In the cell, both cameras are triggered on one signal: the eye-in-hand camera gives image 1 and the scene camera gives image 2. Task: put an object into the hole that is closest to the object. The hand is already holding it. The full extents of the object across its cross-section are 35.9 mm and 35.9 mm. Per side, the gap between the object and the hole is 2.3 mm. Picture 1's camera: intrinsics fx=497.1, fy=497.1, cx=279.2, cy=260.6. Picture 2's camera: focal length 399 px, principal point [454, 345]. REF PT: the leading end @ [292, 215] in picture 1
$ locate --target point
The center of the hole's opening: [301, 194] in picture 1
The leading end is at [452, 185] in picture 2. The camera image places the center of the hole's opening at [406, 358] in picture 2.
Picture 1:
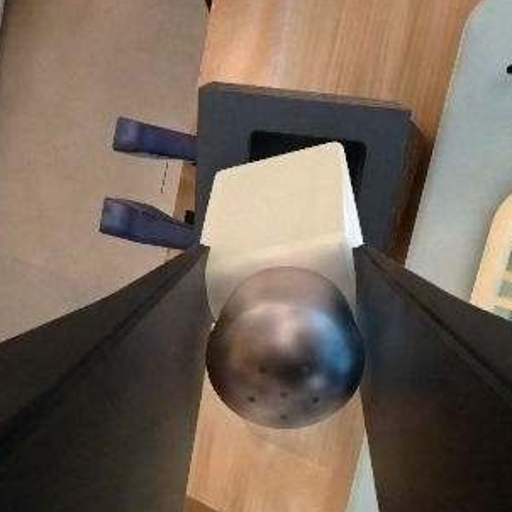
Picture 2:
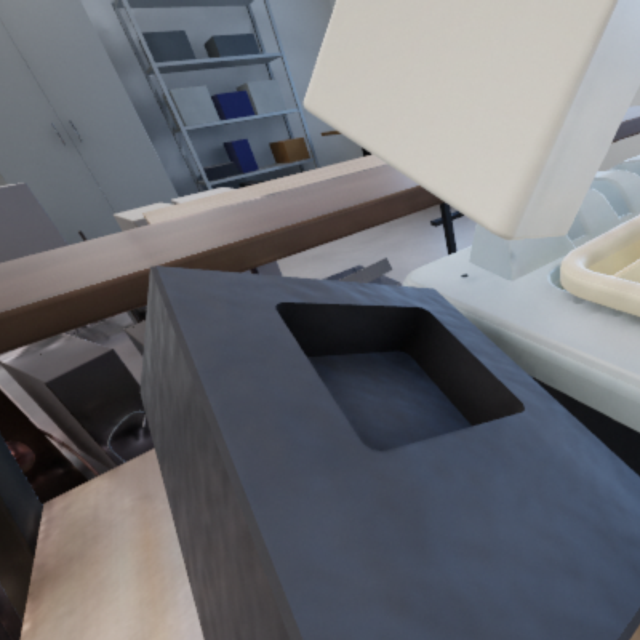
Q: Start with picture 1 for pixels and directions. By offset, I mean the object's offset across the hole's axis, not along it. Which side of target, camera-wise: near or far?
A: Near.
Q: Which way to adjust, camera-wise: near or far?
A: Far.
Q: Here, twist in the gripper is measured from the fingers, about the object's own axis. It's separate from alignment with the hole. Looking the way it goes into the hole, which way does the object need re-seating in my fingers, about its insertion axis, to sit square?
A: Clockwise
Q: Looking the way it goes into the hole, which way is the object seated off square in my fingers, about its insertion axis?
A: Counterclockwise
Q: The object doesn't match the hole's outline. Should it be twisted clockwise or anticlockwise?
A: clockwise
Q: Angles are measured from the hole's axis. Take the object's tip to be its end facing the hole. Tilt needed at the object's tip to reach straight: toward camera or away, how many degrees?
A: Away, 2°
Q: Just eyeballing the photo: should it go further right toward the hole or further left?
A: It should go further right.
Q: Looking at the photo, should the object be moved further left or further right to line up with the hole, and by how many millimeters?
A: Further right, 2.9 mm
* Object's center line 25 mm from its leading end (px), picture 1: [291, 251]
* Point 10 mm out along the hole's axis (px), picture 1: [301, 202]
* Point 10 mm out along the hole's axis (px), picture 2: [424, 317]
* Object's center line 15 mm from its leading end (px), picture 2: [495, 87]
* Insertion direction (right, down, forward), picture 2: [-0.41, 0.80, 0.44]
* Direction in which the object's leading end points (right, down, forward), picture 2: [-0.42, 0.78, 0.46]
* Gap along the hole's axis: 34.2 mm
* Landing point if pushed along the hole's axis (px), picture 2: [384, 349]
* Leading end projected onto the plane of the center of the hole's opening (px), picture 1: [292, 184]
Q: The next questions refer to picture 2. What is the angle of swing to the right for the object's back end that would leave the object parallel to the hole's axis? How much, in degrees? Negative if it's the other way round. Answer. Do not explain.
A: -1
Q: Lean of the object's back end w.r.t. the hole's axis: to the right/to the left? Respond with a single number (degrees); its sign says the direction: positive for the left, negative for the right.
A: -1
